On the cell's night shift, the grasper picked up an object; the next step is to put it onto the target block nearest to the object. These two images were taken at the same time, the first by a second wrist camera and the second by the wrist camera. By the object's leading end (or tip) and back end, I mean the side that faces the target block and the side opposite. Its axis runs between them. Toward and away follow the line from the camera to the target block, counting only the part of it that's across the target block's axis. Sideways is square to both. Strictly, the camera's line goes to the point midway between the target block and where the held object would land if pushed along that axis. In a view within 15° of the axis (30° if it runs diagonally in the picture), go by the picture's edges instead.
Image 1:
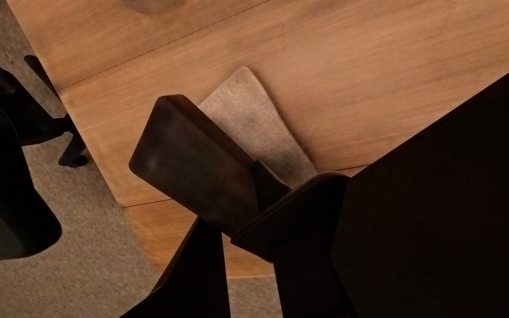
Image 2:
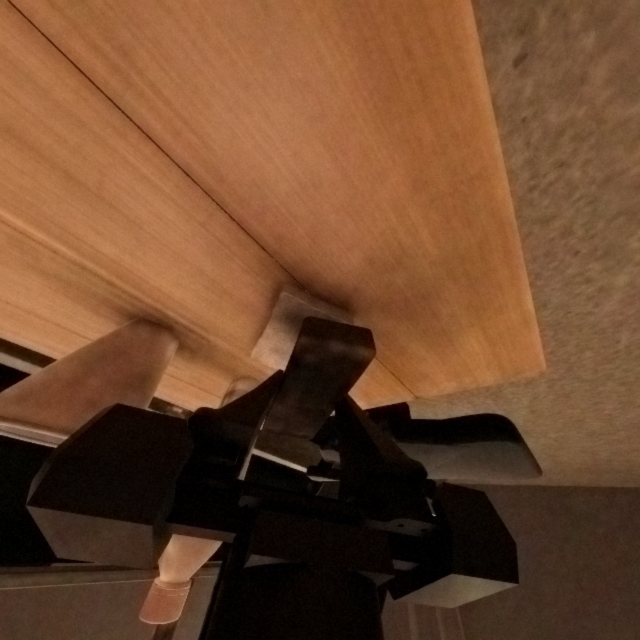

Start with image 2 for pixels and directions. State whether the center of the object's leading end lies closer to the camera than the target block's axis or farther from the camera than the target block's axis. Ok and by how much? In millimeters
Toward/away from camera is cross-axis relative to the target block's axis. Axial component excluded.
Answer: 6.0 mm closer
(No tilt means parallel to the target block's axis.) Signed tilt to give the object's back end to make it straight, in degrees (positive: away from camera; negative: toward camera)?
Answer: +11°
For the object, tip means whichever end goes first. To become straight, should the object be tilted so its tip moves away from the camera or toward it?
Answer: It should be tilted so its tip moves toward the camera.
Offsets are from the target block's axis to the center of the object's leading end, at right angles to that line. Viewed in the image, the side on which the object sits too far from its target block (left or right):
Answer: Right
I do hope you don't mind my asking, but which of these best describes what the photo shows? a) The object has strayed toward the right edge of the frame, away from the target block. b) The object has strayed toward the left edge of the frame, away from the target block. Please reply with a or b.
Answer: a
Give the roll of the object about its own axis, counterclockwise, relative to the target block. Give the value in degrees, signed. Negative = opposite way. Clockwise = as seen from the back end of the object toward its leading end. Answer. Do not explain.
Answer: 8
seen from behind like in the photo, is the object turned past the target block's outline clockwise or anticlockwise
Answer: anticlockwise
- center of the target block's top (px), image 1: (252,145)
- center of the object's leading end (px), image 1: (235,181)
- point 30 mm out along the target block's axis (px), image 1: (245,155)
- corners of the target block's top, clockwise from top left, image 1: (184,115), (246,61), (319,175), (256,208)
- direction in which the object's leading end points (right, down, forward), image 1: [-0.01, -0.43, 0.90]
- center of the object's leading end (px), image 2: (311,375)
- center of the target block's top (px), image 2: (293,346)
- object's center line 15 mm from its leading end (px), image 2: (309,389)
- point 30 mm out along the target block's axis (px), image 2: (287,372)
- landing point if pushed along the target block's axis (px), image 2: (316,347)
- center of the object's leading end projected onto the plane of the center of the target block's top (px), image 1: (243,167)
